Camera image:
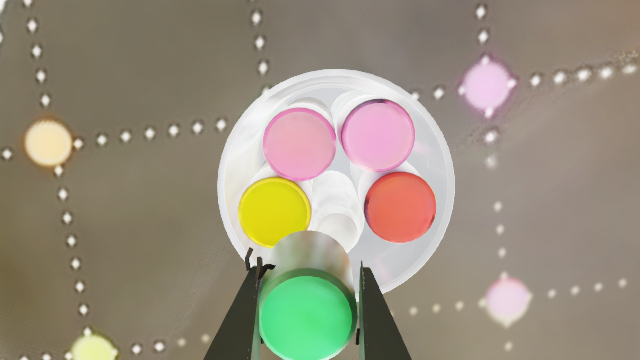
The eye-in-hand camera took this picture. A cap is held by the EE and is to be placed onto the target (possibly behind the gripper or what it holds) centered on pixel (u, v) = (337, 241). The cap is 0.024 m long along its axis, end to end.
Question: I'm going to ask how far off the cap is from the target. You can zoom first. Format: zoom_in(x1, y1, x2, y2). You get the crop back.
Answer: zoom_in(240, 200, 390, 350)
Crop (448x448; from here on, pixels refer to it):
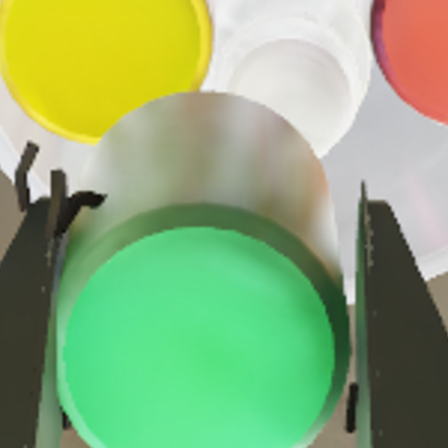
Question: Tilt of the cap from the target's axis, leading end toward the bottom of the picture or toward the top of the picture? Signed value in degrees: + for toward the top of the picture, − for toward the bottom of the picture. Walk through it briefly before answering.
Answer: Leading end at [203, 215]
20 mm back along its center line: [199, 332]
If it were straight, that would be at [200, 312]
The difference has a component of 20.0 px toward the bottom of the picture
At about 17.69 px/mm, that's 20.0 / 17.69 = 1.1 mm
Its rear end leans asin(1.1 / 20) = 3° that way, so its leading end points toward the top of the picture
=> 3
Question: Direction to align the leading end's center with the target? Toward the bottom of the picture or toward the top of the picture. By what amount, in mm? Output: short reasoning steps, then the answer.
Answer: Leading end at [203, 215], target at [292, 123]
Gap along the axis ≈ 34.4 mm
Pushed straight on, it lands at [206, 98]
Its miss has a component of 25.4 px toward the top of the picture
Scale that way ≈ 12.46 px/mm
Offset = 25.4 / 12.46 = 2.0 mm
=> Down, 2.0 mm
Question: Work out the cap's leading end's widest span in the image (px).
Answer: 257 px
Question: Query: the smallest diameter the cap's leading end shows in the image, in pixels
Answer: 244 px
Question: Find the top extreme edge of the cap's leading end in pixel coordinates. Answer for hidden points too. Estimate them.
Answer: [202, 89]
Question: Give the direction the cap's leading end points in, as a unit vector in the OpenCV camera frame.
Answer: [-0.01, -0.20, 0.98]
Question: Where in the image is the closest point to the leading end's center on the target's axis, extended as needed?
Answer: [309, 246]
